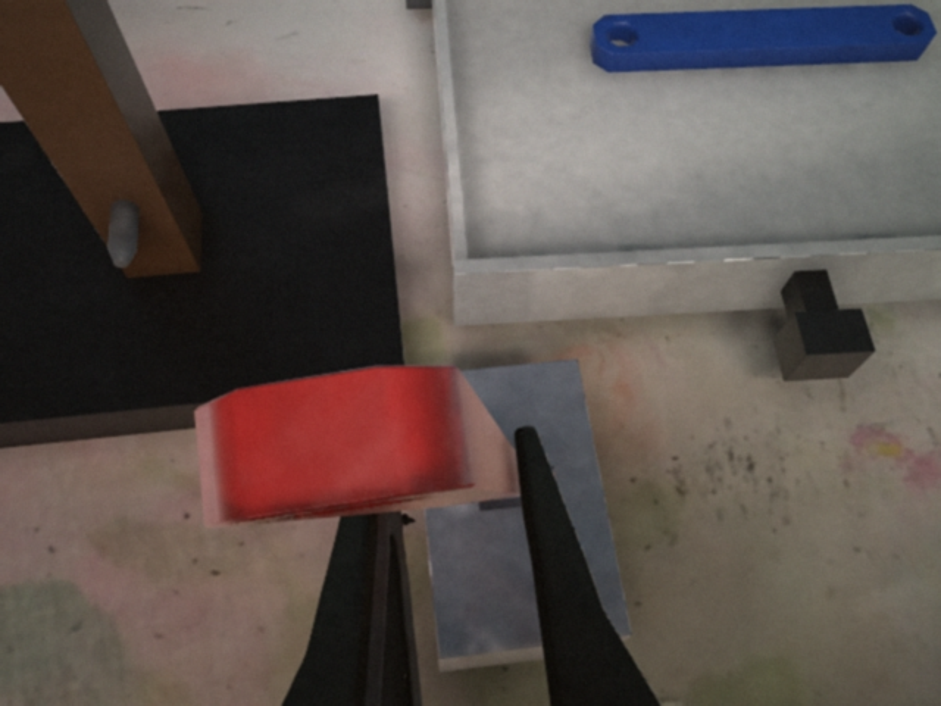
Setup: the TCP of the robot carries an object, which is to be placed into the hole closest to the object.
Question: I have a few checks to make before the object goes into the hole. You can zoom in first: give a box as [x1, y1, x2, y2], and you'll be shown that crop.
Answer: [320, 300, 640, 620]
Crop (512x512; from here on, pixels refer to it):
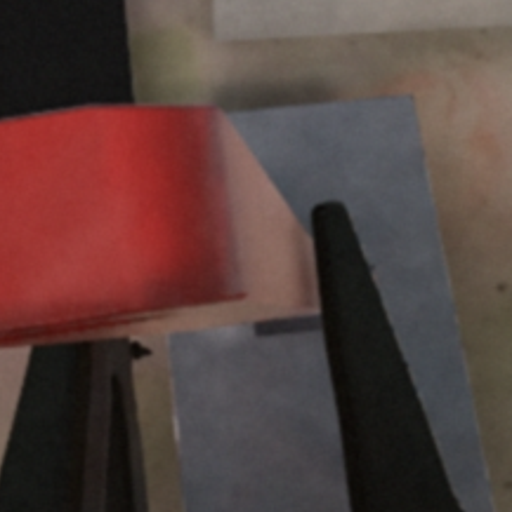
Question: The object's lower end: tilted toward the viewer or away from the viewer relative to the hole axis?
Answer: Away
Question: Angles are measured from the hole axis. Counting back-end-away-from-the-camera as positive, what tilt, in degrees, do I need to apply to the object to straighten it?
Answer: 17 degrees
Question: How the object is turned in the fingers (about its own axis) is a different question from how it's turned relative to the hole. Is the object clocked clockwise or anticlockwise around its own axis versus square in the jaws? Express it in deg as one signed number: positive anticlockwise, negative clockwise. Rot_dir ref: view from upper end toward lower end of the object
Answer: 1
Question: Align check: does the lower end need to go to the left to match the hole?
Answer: No
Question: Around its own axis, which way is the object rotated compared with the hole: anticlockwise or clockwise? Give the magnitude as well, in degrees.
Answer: 1° anticlockwise
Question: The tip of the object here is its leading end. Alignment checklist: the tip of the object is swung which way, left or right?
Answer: right
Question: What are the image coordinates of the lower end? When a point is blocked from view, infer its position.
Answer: (263, 291)
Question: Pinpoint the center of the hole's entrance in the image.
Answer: (316, 300)
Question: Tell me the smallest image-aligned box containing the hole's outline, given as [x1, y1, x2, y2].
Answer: [247, 264, 385, 337]
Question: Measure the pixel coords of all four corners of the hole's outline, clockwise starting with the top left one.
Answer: (247, 277), (375, 264), (385, 322), (255, 337)
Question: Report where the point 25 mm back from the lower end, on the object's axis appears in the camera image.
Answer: (250, 288)
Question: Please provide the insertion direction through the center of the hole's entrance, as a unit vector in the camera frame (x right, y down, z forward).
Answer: [-0.02, 0.44, 0.90]
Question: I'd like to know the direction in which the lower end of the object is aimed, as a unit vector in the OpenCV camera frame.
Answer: [0.09, 0.17, 0.98]
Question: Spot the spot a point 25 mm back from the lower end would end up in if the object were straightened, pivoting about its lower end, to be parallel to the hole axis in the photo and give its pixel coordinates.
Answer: (270, 238)
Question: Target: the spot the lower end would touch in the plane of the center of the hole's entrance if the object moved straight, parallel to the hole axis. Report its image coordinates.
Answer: (262, 297)
